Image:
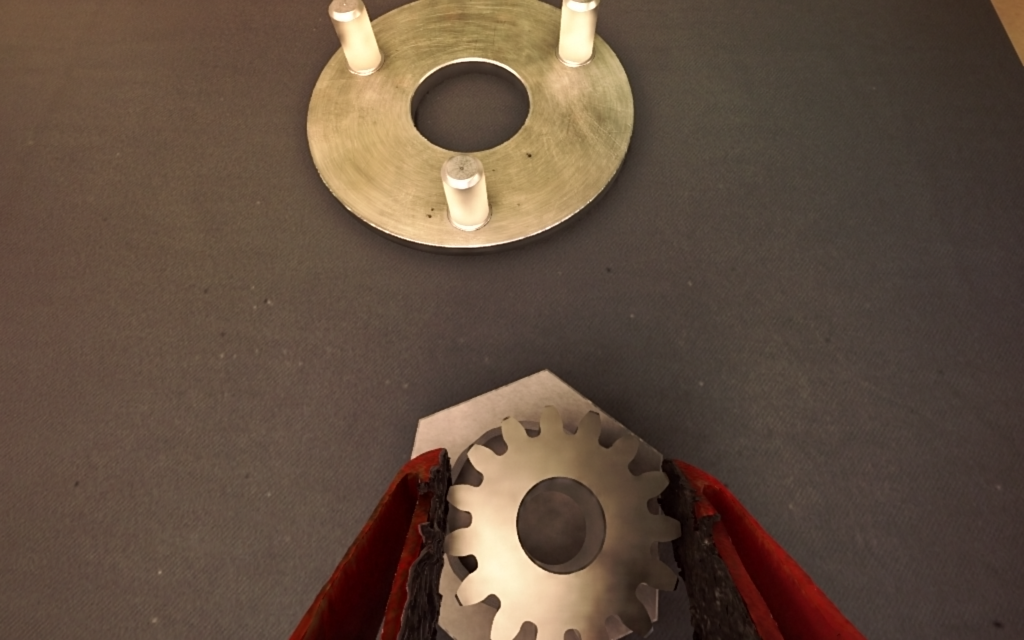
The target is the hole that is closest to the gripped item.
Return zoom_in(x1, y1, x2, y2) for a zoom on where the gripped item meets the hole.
zoom_in(290, 210, 720, 640)
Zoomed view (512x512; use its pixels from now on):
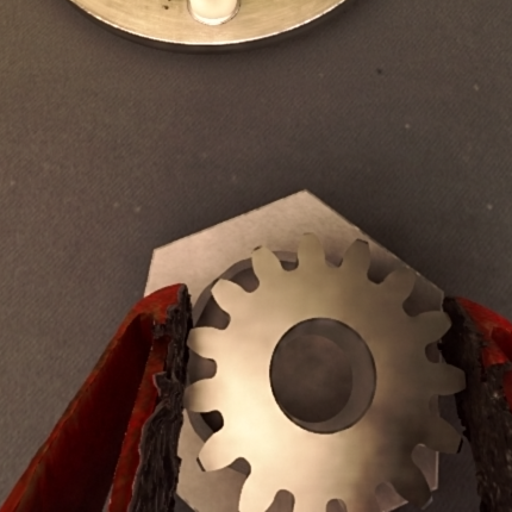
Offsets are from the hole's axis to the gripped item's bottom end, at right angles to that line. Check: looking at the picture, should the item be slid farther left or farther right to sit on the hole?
Farther left
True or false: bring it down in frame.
False
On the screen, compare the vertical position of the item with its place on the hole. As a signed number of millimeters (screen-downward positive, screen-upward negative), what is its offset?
+3 mm
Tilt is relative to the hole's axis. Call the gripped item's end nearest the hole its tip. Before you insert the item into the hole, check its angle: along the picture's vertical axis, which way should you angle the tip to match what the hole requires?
Up
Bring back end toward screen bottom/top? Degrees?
Toward screen bottom, 4°
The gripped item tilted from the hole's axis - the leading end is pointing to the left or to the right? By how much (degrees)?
0°
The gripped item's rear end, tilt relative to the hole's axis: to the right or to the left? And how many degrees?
0°
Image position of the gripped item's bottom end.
x=312, y=377
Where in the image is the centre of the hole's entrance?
x=285, y=360
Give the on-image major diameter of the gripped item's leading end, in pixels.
248
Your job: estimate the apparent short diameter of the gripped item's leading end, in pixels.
224
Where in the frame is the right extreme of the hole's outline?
x=394, y=360
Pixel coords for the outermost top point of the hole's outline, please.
x=283, y=250
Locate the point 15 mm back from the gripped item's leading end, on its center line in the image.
x=317, y=375
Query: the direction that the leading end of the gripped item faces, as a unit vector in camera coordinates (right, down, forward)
[0.02, 0.42, 0.91]
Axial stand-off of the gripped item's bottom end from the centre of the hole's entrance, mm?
Can't tell exactly from nearly end-on: about 0 to 11 mm. A side view would settle it.
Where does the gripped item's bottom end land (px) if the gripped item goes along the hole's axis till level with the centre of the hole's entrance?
x=310, y=375
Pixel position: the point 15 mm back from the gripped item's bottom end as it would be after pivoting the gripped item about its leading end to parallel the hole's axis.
x=317, y=382
